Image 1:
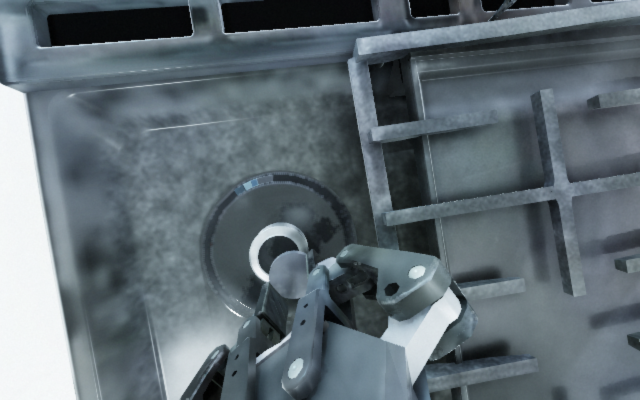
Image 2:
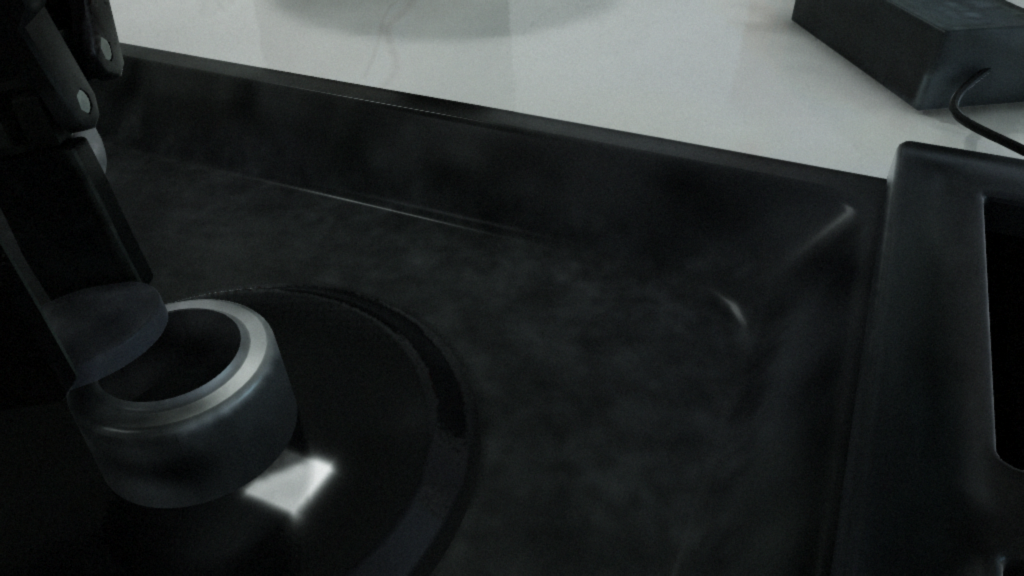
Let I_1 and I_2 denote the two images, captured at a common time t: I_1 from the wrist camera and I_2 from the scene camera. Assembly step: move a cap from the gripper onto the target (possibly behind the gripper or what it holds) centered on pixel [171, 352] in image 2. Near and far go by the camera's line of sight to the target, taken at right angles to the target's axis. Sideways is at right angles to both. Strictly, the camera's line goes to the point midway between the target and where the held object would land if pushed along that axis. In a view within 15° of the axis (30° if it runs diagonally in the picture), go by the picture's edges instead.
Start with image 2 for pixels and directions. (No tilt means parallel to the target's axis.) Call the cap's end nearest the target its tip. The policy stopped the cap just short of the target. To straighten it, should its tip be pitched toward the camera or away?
Its tip should be pitched away from the camera.
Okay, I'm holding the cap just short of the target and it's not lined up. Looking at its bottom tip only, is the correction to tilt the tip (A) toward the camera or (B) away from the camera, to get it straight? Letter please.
B
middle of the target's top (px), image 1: [279, 255]
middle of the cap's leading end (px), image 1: [293, 273]
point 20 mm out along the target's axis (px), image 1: [277, 262]
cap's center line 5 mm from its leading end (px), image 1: [293, 276]
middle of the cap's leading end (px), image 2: [87, 344]
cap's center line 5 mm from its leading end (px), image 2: [77, 326]
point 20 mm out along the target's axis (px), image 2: [143, 282]
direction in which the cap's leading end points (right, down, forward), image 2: [0.15, 0.83, 0.53]
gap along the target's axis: 5 mm
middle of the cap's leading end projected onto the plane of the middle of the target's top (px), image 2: [96, 361]
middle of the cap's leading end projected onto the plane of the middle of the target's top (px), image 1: [293, 271]
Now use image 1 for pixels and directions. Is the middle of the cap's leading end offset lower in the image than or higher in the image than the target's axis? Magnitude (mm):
lower, 12 mm
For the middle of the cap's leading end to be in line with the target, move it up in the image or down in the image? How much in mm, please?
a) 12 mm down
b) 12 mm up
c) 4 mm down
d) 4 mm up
b
